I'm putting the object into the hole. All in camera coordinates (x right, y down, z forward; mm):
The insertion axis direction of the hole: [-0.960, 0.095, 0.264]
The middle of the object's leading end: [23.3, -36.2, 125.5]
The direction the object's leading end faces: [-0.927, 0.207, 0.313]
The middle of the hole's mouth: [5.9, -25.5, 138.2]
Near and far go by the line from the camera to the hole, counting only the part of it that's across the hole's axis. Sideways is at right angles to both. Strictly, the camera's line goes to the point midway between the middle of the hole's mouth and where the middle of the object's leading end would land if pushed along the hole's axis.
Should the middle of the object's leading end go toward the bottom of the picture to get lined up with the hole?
Yes

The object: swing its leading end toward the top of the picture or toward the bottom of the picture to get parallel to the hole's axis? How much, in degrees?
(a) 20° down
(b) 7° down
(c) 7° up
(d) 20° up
c

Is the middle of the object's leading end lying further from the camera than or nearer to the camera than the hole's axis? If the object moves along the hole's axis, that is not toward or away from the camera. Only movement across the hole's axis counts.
Nearer

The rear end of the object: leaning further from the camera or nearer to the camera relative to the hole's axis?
Nearer
